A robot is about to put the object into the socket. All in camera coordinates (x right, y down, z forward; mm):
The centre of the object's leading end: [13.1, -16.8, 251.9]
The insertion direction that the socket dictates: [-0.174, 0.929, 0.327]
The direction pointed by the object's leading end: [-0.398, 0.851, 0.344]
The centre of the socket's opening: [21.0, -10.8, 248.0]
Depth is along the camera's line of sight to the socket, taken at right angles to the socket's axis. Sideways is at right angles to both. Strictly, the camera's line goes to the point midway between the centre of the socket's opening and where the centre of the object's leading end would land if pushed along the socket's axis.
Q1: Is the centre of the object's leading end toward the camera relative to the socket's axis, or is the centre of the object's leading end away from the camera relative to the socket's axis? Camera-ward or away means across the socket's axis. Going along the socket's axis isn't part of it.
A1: Away

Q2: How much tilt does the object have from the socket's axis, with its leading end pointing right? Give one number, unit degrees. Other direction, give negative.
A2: -14

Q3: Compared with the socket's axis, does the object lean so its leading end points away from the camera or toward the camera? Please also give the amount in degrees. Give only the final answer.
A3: Away, 1 deg

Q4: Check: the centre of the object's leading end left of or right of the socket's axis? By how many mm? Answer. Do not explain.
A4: Left, 9 mm
